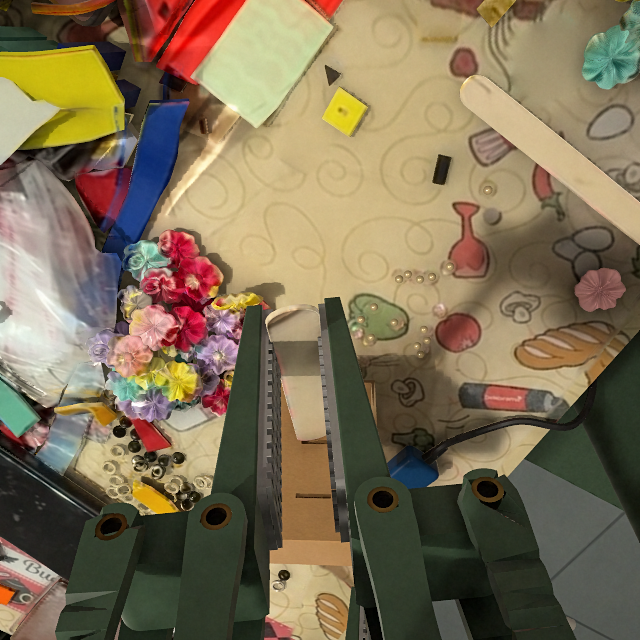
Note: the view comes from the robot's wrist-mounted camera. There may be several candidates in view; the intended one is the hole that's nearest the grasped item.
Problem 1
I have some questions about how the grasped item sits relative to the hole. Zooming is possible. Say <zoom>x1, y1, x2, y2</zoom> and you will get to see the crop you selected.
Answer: <zoom>250, 340, 380, 470</zoom>
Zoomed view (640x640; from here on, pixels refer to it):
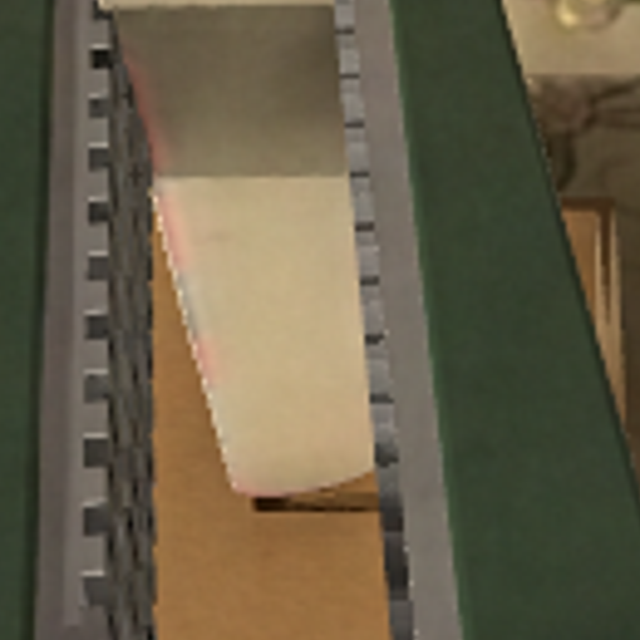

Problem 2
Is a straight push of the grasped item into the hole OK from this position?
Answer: No. Tilt the grasped item's back end 19° away from the viewer, pivoting on its leading end. Twist it 15° clockwise, as seen from its back end. Move the grasped item 1.6 mm to the right and 2.4 mm toward the viewer. Then guide it straight in.
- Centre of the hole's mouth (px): (333, 502)
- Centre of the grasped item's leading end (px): (312, 482)
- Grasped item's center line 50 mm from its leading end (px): (286, 330)
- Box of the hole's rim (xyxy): [251, 491, 415, 513]
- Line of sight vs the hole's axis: 32°
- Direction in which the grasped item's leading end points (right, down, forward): [0.03, 0.42, 0.91]
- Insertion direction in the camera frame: [0.10, 0.68, 0.72]

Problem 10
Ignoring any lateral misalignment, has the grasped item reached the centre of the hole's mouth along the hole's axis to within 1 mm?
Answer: Yes
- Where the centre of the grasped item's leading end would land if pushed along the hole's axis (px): (312, 483)
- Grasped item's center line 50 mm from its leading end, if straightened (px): (246, 148)
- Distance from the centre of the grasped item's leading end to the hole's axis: 2.9 mm
